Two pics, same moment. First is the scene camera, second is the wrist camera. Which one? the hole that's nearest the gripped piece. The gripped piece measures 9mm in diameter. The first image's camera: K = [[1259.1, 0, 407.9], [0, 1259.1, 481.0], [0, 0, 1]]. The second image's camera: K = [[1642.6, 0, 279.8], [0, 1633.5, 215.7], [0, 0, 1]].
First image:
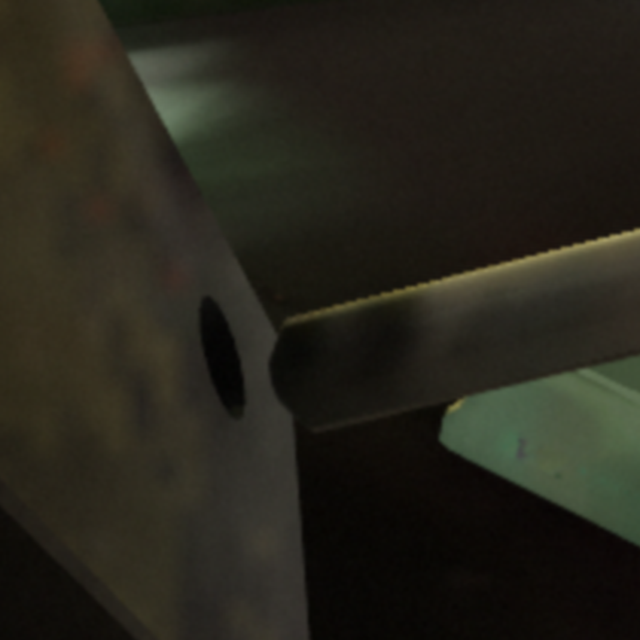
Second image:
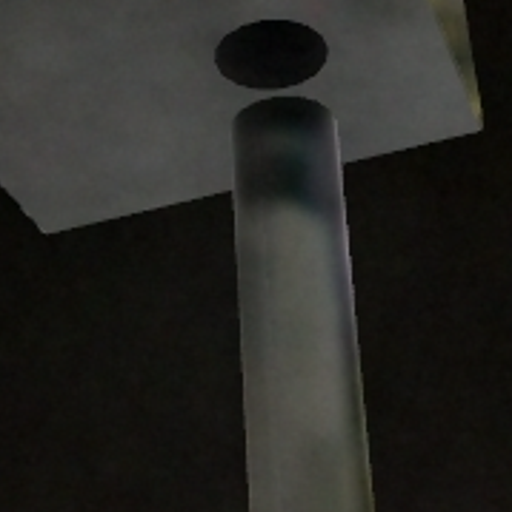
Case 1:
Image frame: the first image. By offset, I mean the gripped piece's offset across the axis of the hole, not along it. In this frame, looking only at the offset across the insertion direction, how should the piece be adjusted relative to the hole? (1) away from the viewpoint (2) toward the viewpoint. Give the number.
2

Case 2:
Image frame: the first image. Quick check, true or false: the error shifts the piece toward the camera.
False

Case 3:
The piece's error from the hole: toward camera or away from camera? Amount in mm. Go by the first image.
Away from camera, 2.5 mm.

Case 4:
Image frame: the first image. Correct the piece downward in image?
No
